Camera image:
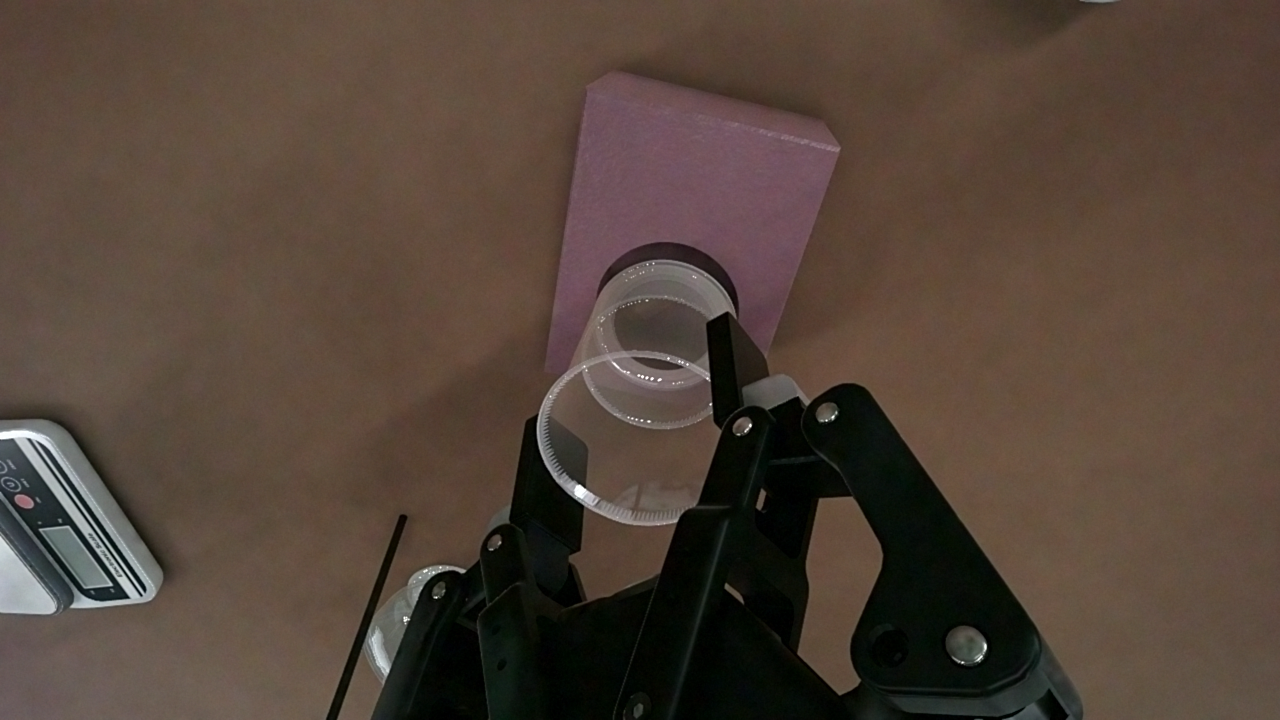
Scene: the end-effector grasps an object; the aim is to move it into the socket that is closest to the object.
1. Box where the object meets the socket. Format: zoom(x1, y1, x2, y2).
zoom(500, 140, 810, 450)
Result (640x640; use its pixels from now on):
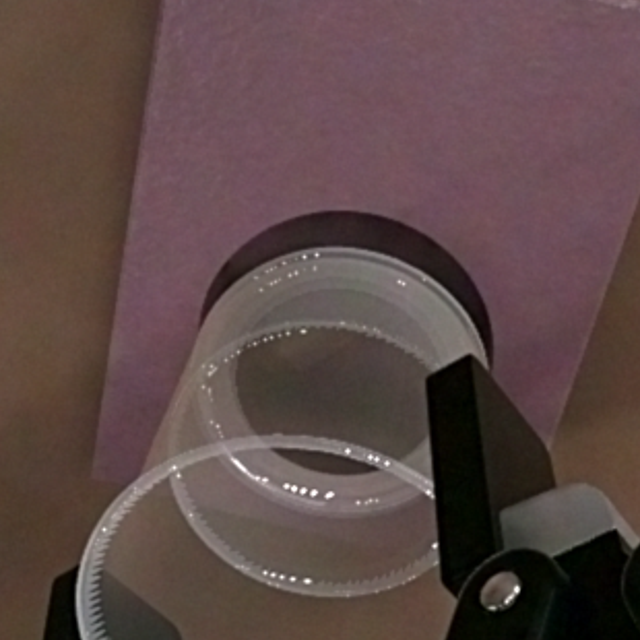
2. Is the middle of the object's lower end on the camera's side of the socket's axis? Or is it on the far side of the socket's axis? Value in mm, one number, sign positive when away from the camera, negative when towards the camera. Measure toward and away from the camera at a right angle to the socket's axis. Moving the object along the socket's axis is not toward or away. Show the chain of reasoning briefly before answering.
Leading end at (339, 381), socket at (343, 353)
Gap along the axis ≈ 5.2 mm
Pushed straight in, it lands at (342, 368)
Its miss has a component of 15.0 px away from the camera
Scale that way ≈ 4.97 px/mm
Offset = 15.0 / 4.97 = 3.0 mm
=> +3.0
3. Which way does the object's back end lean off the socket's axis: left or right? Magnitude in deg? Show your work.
Leading end at (339, 381)
50 mm back along its center line: (310, 538)
If it were straight, that would be at (305, 534)
The difference has a component of 5.4 px right
At about 6.89 px/mm, that's 5.4 / 6.89 = 0.8 mm
Its back end leans asin(0.8 / 50) = 1° that way, so its leading end points left
=> Right, 1 deg
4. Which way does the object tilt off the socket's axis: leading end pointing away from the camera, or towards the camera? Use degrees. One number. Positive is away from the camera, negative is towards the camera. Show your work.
If it were straight, the object would be seen about 27° from end-on
It's seen about 28° from end-on
Its back end leans 28 - 27 = 1° away from the camera, so its leading end points towards the camera
=> -1
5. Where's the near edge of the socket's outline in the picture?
(374, 214)
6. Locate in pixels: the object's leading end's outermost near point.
(370, 247)
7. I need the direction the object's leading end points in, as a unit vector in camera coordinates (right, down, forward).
[0.12, -0.51, 0.85]
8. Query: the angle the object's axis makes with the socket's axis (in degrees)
1 deg
